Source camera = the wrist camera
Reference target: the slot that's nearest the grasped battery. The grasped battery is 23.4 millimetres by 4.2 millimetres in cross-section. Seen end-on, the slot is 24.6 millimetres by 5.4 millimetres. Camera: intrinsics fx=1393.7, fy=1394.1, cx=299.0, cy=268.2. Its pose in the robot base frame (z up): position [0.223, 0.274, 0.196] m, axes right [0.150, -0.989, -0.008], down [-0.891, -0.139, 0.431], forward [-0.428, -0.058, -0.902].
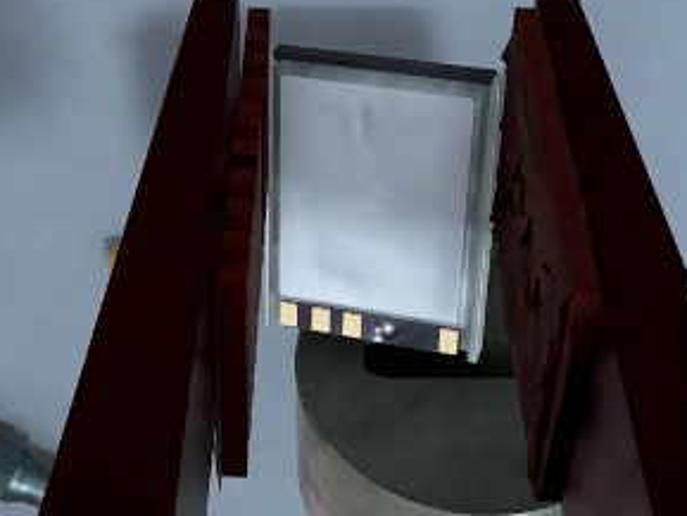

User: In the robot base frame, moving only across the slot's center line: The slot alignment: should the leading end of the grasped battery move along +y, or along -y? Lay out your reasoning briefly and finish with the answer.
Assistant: Move right ≈ 11.5 mm, along [0.10, -0.99, 0.12]
Move farther from the camera ≈ 3.2 mm, along [0.44, -0.06, -0.90]
y: 11.5 × -0.99 + 3.2 × -0.06 = -11.6 mm
Answer: -y
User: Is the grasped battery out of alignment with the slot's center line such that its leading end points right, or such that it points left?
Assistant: Right
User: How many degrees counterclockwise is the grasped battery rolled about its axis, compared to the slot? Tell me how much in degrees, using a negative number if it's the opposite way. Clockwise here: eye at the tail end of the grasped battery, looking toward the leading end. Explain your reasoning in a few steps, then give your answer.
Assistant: Across its leading end, its midline runs from (265, 321) to (479, 358)
Matched to the slot, that would run from (259, 337) to (480, 341)
So it's rolled about 17° clockwise
Answer: -17
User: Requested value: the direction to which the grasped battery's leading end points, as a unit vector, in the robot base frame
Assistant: [-0.99, -0.14, -0.05]
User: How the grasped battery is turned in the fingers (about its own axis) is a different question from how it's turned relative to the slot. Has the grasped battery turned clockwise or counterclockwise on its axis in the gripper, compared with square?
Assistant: Clockwise
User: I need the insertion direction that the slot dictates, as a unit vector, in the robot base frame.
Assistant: [-0.89, -0.14, -0.42]
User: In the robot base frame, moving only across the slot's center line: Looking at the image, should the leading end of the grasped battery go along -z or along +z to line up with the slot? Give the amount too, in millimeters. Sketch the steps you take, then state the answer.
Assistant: Move right ≈ 11.5 mm, along [0.10, -0.99, 0.12]
Move farther from the camera ≈ 3.2 mm, along [0.44, -0.06, -0.90]
z: 11.5 × 0.12 + 3.2 × -0.9 = -1.5 mm
Answer: 1.5 mm -z
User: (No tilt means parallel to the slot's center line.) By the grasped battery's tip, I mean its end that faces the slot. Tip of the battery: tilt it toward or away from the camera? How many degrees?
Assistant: Away, 22°
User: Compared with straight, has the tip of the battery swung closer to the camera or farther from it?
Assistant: closer
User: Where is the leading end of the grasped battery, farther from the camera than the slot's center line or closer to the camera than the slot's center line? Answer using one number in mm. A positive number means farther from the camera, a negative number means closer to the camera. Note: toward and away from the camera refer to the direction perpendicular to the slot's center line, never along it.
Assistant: -3.2
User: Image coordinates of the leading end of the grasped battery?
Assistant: (369, 339)
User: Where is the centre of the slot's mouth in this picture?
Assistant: (475, 358)
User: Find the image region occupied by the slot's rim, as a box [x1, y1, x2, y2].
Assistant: [362, 338, 589, 378]
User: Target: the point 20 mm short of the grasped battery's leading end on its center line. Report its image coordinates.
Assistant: (377, 166)
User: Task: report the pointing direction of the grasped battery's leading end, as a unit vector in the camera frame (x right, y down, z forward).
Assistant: [-0.01, 0.88, 0.48]
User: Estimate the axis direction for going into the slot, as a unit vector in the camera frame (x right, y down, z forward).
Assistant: [0.01, 0.63, 0.77]
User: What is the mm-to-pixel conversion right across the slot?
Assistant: 9.2
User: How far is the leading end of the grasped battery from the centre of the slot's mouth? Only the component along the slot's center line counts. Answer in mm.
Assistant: 5.9 mm
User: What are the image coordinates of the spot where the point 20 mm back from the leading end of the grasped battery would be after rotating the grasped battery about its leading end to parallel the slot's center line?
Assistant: (375, 213)
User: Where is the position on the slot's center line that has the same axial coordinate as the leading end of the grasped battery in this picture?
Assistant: (480, 326)
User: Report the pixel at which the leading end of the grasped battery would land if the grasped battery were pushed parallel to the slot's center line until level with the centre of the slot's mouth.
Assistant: (368, 371)
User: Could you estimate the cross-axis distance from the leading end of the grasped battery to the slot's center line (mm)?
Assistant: 11.9
